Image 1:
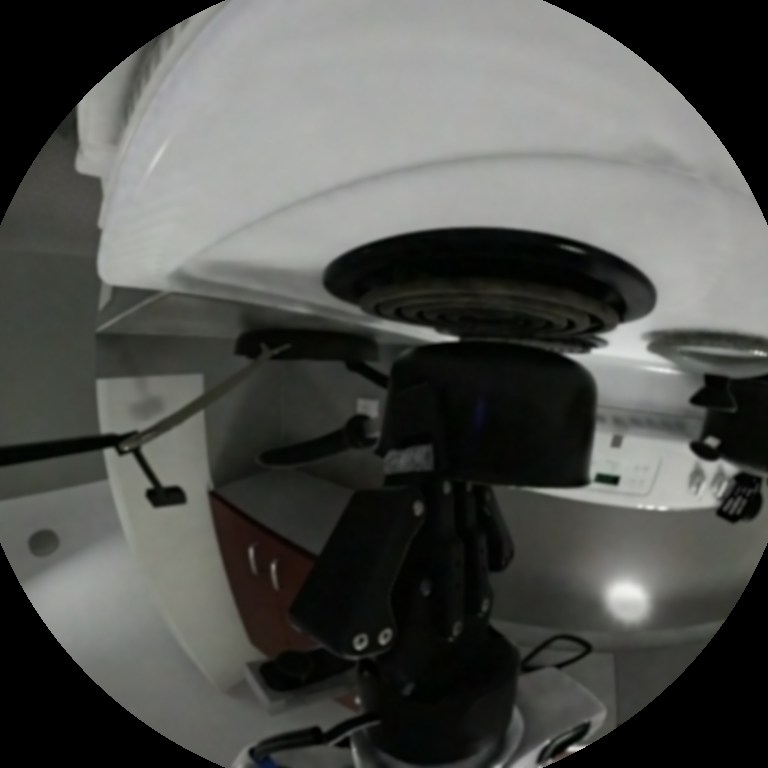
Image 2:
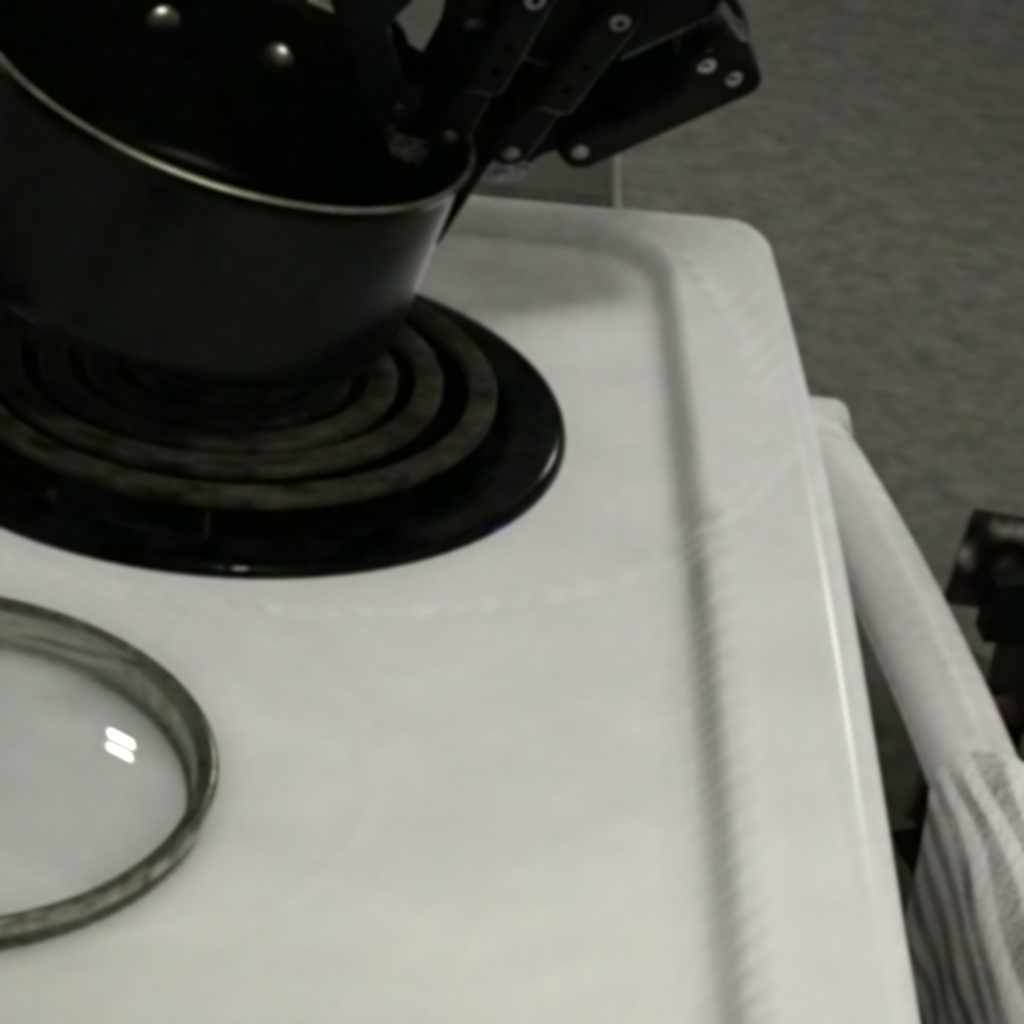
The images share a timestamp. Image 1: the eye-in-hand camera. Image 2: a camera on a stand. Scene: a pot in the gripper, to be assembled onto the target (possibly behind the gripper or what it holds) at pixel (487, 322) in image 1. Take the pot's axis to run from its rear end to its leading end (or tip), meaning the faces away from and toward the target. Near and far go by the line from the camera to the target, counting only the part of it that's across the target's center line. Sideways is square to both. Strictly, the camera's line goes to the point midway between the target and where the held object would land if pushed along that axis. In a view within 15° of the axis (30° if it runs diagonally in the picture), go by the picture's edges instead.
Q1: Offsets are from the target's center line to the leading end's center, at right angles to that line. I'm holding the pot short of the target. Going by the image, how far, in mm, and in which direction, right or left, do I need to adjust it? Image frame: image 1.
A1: 6.8 mm, left

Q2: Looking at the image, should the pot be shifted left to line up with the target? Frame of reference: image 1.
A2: Yes

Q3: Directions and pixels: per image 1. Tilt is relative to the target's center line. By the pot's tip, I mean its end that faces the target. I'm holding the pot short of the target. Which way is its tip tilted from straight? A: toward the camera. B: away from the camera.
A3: B

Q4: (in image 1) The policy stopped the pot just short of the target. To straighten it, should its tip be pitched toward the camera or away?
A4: Its tip should be pitched toward the camera.

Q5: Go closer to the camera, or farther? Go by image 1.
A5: Closer.
